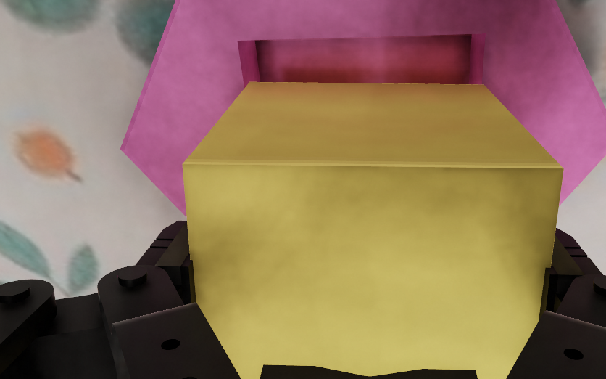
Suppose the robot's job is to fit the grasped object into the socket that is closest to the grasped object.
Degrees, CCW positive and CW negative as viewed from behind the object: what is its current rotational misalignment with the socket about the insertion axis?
-2.4°
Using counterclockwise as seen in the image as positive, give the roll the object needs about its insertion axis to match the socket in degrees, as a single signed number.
2.4
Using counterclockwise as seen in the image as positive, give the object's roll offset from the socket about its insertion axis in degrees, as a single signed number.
-2.4
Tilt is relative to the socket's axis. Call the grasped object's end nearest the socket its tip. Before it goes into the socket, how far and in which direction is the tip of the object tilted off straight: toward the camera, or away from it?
13.7° away from the camera
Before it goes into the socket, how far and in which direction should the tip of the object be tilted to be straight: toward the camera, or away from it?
13.7° toward the camera
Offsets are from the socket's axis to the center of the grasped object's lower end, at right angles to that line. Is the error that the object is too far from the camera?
Yes
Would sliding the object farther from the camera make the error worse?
Yes
